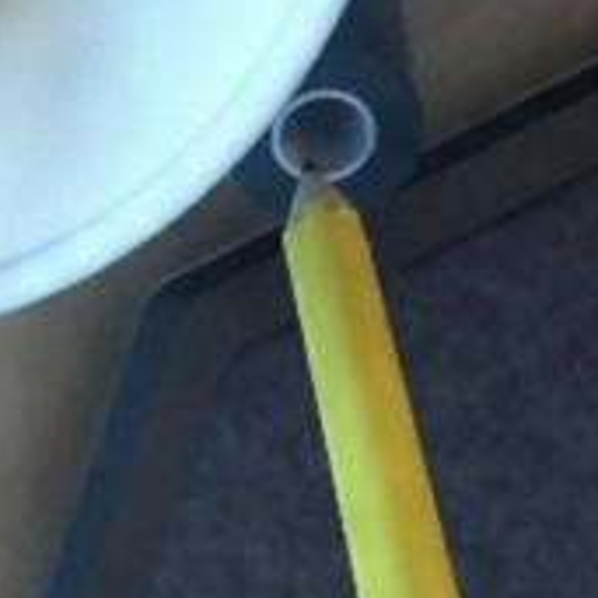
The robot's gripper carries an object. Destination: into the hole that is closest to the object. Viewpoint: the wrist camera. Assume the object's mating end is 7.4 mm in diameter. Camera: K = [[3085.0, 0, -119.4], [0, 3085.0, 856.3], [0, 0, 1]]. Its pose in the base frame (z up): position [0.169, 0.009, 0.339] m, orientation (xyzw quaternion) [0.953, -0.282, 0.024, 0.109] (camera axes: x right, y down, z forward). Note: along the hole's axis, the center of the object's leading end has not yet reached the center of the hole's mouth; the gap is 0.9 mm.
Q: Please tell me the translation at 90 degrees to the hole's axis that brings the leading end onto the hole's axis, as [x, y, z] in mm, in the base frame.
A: [2.0, 0.8, 1.4]
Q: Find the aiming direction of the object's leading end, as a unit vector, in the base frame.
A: [0.32, 0.31, -0.89]
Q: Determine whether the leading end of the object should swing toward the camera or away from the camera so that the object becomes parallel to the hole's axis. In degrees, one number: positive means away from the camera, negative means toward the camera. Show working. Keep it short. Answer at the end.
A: Leading end at (306, 161)
50 mm back along its center line: (368, 427)
If it were straight, that would be at (342, 488)
The difference has a component of 54.2 px toward the camera
At about 9.91 px/mm, that's 54.2 / 9.91 = 5.5 mm
Its back end leans asin(5.5 / 50) = 6° that way, so its leading end points away from the camera
Final answer: -6
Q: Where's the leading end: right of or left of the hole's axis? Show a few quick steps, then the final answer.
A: Leading end at (306, 161), hole at (323, 136)
Gap along the axis ≈ 0.9 mm
Pushed straight in, it lands at (306, 156)
Its miss has a component of 19.6 px left
Scale that way ≈ 10.88 px/mm
Offset = 19.6 / 10.88 = 1.8 mm
Final answer: left
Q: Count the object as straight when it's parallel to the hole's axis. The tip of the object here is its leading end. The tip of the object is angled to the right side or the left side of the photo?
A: It is angled to the left side.
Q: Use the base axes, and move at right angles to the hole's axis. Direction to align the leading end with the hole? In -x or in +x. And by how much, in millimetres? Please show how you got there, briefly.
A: Move right ≈ 1.8 mm, along [0.89, -0.40, 0.24]
Move away from the camera ≈ -1.9 mm, along [-0.23, -0.83, -0.50]
x: 1.8 × 0.89 + -1.9 × -0.23 = 2.0 mm
Final answer: 2.0 mm +x
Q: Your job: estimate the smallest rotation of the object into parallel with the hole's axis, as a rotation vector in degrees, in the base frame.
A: [5, -5, 0]
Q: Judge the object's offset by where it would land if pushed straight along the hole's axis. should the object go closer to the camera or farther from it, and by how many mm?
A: closer to the camera, 1.9 mm
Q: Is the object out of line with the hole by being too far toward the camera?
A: No
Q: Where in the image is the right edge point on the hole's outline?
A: (368, 129)
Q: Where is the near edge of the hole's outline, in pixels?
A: (319, 97)
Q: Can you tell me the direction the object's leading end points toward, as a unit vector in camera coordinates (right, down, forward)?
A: [0.01, -0.61, 0.80]
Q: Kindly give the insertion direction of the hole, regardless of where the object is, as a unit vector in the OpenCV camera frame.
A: [0.04, -0.69, 0.72]
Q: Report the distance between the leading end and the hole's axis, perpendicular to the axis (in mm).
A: 2.6
